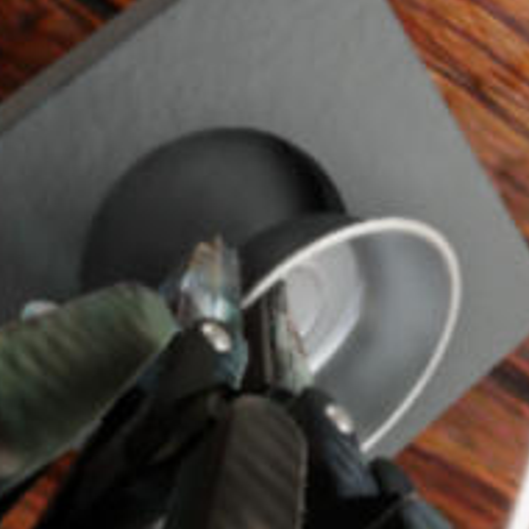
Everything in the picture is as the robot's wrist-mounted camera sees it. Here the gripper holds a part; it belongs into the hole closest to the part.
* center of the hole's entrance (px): (223, 268)
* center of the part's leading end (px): (272, 315)
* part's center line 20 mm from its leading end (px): (324, 368)
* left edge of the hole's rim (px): (79, 286)
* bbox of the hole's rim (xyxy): [79, 127, 352, 400]
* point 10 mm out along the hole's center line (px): (236, 282)
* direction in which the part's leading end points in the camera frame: [-0.55, -0.49, 0.68]
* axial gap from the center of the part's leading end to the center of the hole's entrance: 12.4 mm
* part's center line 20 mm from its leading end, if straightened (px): (306, 349)
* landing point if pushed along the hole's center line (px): (254, 296)
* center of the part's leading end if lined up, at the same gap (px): (240, 285)
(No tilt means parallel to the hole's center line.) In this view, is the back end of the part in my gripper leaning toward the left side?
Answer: No
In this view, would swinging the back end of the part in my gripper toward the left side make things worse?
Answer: No
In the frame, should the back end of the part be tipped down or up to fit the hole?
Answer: up
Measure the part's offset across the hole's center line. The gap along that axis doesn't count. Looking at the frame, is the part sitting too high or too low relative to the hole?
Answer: Too low
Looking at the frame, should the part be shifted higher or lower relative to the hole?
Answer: Higher
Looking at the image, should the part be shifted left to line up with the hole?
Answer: Yes
